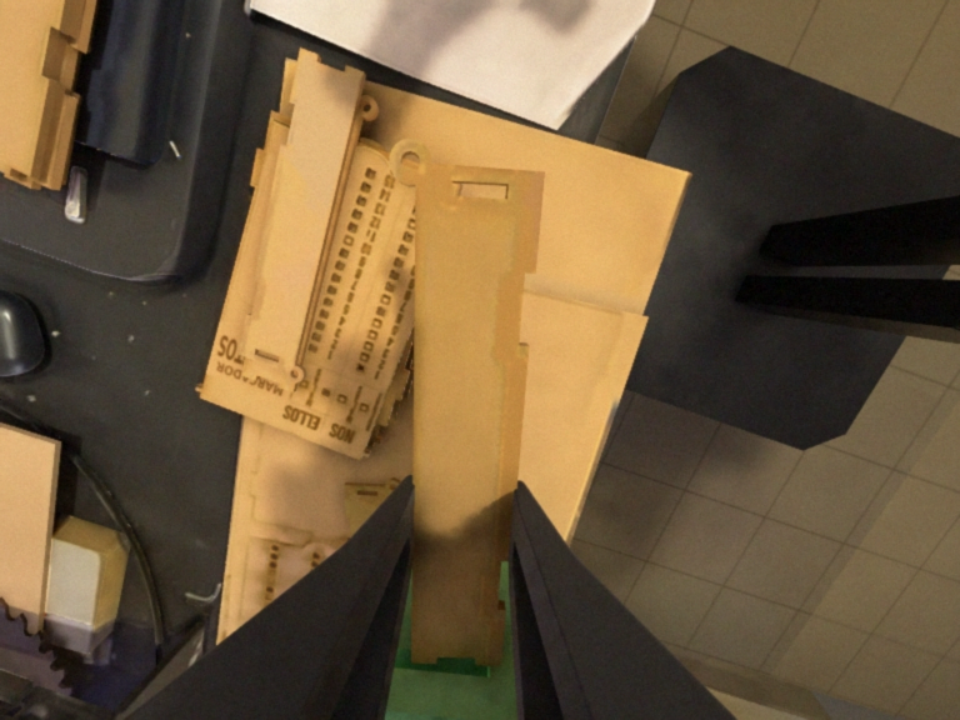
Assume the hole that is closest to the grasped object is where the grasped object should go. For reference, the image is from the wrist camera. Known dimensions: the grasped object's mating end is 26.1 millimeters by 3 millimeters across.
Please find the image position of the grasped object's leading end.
x=456, y=659
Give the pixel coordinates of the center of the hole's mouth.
x=440, y=661
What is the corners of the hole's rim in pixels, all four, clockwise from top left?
x=393, y=647, x=490, y=656, x=489, y=677, x=388, y=667
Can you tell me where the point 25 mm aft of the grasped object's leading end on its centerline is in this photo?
x=459, y=589
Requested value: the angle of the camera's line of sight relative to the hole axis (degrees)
38
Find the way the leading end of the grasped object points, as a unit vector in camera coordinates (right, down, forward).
[-0.05, 0.97, 0.25]
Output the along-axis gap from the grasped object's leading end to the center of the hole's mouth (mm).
1.5
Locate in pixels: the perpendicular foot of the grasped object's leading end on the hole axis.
x=440, y=657
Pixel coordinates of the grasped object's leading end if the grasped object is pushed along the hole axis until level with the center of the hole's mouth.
x=455, y=663
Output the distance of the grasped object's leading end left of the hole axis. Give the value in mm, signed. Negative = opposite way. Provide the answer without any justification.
-4.6
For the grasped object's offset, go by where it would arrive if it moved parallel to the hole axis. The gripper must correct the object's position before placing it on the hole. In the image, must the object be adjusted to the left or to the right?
To the left
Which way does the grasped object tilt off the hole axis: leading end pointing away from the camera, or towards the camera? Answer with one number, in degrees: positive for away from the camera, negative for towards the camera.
1
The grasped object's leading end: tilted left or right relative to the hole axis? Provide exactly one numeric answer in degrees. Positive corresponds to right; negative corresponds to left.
0
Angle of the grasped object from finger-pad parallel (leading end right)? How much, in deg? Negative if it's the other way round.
0
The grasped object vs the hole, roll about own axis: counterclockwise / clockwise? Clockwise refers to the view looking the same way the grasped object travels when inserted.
counterclockwise
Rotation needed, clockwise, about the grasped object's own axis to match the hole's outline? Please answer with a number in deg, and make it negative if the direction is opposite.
3
